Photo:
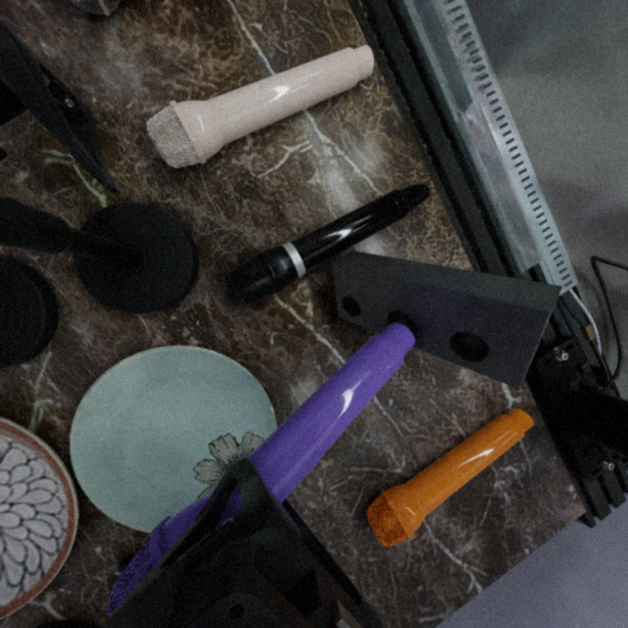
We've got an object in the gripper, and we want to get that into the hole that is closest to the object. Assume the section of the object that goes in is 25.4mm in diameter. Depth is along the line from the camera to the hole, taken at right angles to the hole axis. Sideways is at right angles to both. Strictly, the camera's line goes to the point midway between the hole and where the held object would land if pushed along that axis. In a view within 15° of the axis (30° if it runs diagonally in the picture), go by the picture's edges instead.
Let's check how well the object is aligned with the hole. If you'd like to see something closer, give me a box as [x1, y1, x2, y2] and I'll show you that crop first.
[340, 310, 460, 430]
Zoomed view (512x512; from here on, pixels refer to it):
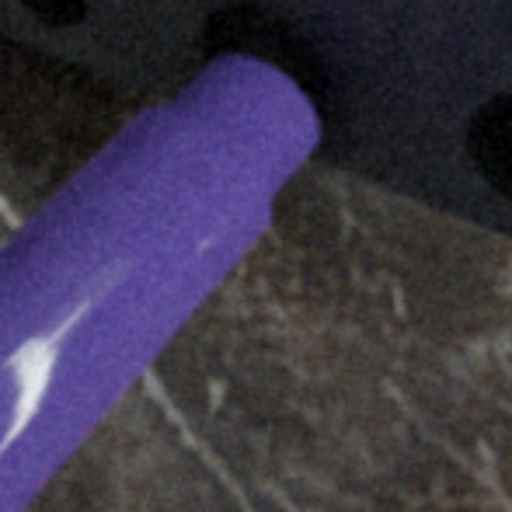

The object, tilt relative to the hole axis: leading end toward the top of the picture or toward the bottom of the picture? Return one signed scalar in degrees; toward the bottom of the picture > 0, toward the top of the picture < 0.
-1

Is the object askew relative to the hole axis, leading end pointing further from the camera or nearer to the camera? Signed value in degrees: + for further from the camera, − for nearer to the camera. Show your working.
Leading end at (264, 101)
50 mm back along its center line: (101, 273)
If it were straight, that would be at (115, 250)
The difference has a component of 30.9 px further from the camera
At about 3.08 px/mm, that's 30.9 / 3.08 = 10.0 mm
Its tail end leans asin(10.0 / 50) = 12° that way, so its leading end points nearer to the camera
Final answer: -12

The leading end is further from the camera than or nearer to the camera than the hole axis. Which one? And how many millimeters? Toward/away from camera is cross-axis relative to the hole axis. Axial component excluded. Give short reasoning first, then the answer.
Leading end at (264, 101), hole at (256, 57)
Gap along the axis ≈ 8.0 mm
Pushed straight in, it lands at (285, 81)
Its miss has a component of 1.5 px nearer to the camera
Scale that way ≈ 3.59 px/mm
Offset = 1.5 / 3.59 = 0.4 mm
Final answer: nearer, 0.4 mm

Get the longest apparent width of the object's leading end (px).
134 px

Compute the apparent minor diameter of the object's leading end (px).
69 px

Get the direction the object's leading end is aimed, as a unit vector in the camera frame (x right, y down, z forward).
[0.72, -0.59, 0.37]

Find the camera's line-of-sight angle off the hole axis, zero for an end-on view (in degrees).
45°

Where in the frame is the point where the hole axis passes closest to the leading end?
(236, 77)
